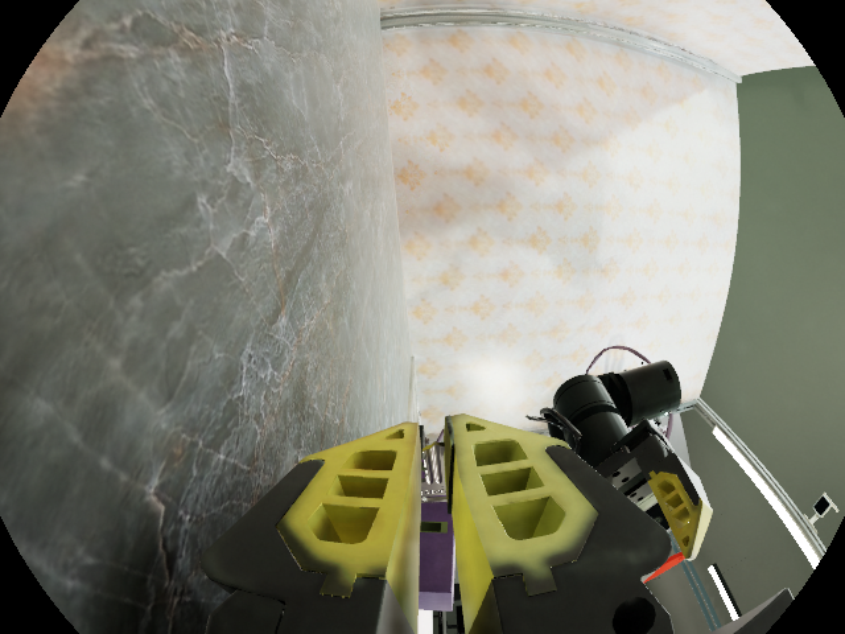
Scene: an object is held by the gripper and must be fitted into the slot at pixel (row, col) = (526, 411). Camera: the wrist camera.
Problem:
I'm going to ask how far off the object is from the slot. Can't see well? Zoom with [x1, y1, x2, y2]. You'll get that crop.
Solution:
[310, 350, 540, 580]
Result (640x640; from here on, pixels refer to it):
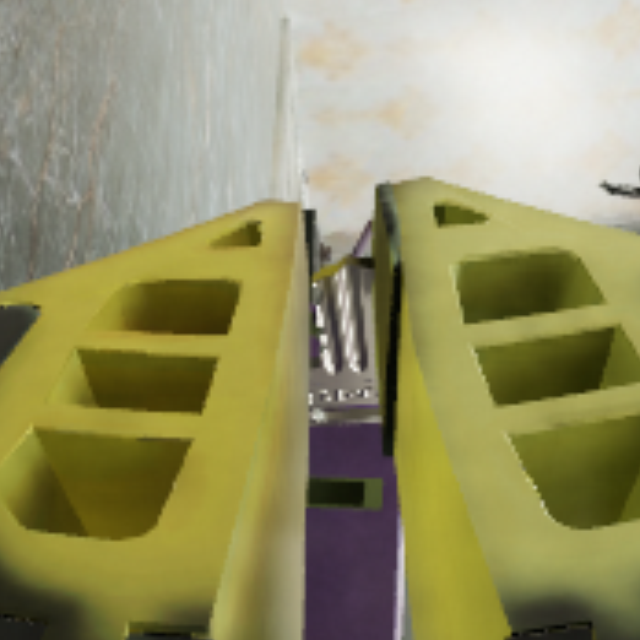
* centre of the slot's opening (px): (281, 490)
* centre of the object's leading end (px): (361, 418)
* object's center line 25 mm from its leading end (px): (355, 356)
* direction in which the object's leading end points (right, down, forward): [0.08, 0.79, 0.61]
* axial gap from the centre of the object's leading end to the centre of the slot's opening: 0.0259 m
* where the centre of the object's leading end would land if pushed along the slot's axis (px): (367, 491)
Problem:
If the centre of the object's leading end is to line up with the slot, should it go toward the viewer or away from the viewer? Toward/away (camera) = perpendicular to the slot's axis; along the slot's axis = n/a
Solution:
away
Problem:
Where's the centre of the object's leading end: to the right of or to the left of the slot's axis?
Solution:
right
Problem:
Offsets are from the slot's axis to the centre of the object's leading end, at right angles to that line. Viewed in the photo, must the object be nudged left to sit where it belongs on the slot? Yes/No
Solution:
Yes
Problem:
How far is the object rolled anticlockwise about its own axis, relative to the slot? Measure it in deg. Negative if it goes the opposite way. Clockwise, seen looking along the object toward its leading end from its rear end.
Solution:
6
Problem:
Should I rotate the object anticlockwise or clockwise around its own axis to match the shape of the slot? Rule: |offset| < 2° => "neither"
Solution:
clockwise
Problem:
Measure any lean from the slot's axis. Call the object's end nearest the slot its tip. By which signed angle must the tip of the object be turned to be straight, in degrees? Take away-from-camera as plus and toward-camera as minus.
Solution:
-12°
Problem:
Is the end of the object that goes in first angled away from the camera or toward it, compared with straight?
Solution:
away
